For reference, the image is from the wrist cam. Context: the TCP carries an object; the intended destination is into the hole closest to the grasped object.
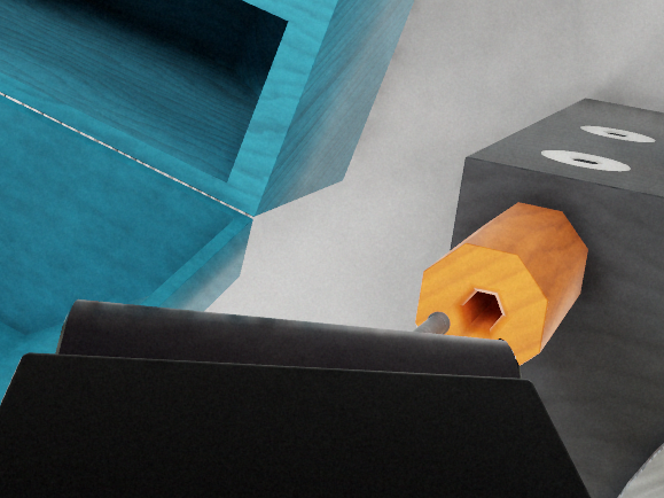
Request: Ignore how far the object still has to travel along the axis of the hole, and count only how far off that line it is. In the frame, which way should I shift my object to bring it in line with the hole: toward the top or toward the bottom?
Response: bottom
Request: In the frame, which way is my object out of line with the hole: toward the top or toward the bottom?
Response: top
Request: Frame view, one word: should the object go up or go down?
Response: down
